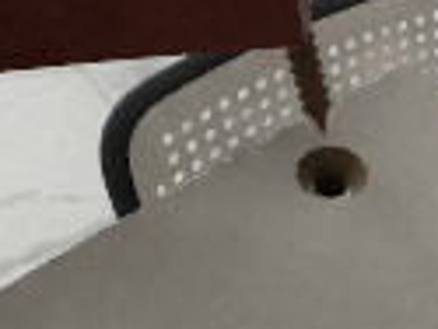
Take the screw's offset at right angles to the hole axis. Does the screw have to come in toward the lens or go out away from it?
in
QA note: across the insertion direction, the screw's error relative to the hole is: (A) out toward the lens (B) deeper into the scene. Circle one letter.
B
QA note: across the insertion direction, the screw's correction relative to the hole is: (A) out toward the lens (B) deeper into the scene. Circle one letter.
A
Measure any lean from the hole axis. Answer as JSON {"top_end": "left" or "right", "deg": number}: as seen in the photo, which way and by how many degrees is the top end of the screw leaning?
{"top_end": "left", "deg": 12.9}
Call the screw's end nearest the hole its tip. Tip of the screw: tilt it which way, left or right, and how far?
12.9° to the left
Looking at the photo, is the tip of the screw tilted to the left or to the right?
To the right.
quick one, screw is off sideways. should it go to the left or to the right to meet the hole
to the right
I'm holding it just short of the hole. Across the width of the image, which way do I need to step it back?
To the right.
